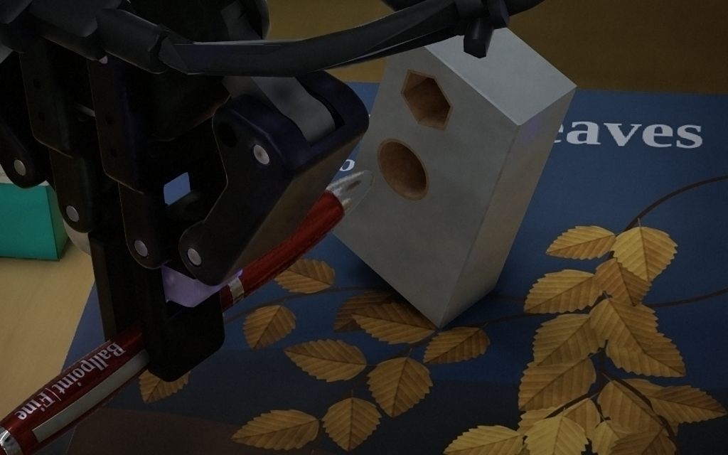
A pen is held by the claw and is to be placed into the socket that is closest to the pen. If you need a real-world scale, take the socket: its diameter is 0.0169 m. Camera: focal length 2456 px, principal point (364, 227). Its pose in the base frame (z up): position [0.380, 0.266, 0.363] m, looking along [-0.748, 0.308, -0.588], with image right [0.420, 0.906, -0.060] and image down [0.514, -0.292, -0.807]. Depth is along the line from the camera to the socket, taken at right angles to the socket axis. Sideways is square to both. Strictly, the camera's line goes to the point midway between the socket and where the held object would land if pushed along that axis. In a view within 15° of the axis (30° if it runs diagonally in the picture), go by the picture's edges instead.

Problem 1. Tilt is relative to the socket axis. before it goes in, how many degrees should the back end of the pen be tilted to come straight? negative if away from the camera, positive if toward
+4°

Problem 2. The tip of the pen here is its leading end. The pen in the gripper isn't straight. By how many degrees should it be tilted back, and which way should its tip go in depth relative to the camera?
4°, tip away from the camera

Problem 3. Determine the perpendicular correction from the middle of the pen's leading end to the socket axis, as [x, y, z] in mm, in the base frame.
[0.4, 0.2, -4.6]

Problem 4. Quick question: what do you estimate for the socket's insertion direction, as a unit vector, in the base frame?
[-0.38, 0.92, 0.00]

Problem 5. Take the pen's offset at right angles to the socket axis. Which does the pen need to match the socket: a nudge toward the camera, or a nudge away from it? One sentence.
It needs a nudge away from the camera.

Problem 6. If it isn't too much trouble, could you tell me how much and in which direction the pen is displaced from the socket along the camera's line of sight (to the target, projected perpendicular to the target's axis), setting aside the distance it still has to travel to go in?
3.0 mm toward the camera

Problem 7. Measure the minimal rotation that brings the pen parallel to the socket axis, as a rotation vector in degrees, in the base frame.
[-4, -2, 2]

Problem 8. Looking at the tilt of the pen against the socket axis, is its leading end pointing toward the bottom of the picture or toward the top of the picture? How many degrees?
up, 2 deg

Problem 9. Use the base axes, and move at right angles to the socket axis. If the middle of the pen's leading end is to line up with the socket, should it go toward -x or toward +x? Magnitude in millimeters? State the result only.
+x, 0.4 mm

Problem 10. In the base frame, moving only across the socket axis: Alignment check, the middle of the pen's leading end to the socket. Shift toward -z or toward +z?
-z

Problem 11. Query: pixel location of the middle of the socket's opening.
(402, 169)

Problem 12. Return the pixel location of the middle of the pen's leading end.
(370, 175)

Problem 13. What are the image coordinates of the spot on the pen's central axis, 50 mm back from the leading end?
(236, 274)

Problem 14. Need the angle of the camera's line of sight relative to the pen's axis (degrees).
59 deg

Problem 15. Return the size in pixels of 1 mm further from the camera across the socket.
2.2

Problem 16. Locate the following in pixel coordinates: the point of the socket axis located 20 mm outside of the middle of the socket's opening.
(352, 203)

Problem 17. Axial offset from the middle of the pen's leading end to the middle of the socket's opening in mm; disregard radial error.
12.3 mm

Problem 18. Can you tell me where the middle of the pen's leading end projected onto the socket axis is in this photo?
(372, 190)

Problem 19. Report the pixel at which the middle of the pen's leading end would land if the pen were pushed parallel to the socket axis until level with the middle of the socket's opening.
(400, 155)
